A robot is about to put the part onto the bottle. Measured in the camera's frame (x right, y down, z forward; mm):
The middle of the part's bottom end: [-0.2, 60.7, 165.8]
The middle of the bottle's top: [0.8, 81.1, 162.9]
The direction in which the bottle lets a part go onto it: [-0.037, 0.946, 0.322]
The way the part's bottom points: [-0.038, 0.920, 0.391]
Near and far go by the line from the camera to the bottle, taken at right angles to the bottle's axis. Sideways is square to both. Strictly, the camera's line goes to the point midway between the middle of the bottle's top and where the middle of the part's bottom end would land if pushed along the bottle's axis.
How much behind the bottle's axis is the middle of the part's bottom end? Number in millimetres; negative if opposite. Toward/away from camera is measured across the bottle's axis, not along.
9

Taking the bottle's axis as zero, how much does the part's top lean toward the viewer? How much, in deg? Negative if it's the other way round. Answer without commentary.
4

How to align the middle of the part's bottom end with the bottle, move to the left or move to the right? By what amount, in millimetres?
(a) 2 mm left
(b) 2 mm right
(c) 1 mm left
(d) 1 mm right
b
